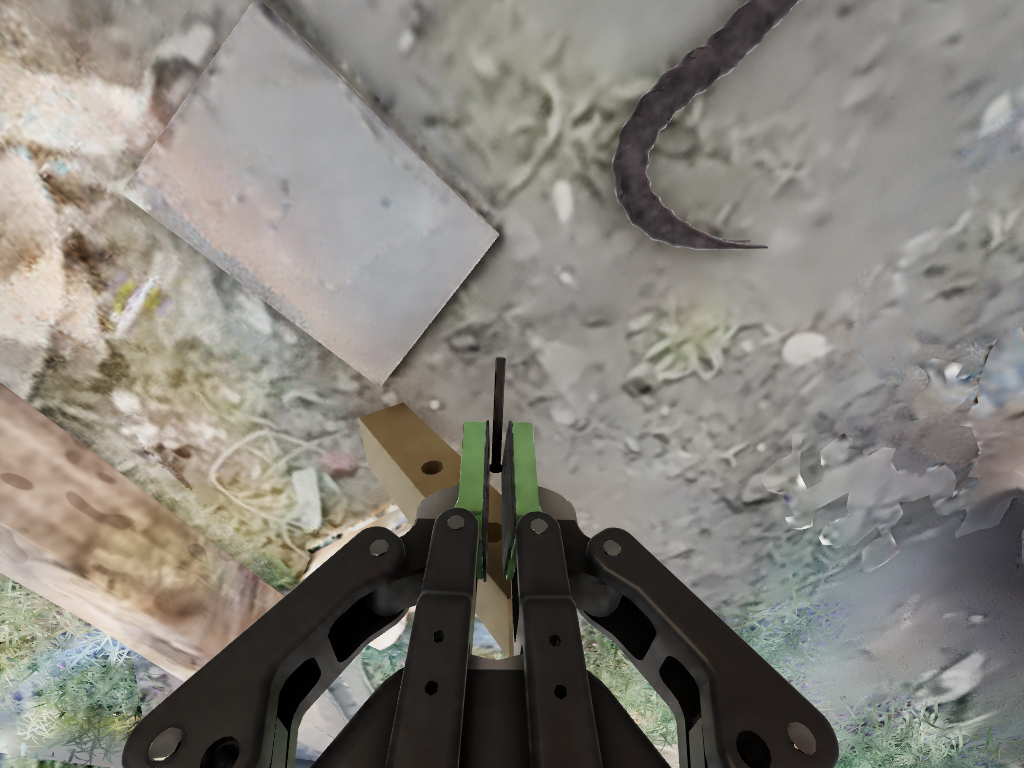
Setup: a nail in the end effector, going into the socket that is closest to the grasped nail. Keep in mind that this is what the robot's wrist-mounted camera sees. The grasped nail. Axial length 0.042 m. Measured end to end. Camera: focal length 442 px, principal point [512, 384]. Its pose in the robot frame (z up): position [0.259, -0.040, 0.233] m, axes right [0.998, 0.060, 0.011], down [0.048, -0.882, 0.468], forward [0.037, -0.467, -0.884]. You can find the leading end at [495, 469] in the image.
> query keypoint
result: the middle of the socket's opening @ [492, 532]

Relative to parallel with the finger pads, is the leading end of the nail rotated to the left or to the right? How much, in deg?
0.0°
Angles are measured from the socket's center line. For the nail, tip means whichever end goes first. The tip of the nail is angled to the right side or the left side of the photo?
It is angled to the left side.
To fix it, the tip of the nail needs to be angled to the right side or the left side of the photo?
It needs to be angled to the right side.
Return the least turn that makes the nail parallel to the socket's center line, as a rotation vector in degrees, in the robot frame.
[10, 1, 4]
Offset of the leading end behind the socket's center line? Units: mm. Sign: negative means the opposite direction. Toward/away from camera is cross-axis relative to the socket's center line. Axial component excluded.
0.0
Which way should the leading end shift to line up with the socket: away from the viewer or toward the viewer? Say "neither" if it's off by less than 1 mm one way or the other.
neither
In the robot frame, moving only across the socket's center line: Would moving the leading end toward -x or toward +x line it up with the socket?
-x
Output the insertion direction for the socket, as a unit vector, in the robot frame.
[0.08, -1.00, 0.00]
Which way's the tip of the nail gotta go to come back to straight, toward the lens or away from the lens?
Away
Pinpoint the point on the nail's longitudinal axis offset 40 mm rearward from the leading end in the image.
[500, 363]
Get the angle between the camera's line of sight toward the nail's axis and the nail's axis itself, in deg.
60.7°
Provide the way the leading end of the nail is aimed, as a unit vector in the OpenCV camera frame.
[-0.05, 0.95, 0.31]
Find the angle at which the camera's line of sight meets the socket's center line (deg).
43.7°
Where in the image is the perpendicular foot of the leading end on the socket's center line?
[489, 470]
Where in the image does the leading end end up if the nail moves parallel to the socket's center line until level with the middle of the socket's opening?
[498, 531]
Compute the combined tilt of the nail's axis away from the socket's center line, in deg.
10.3°
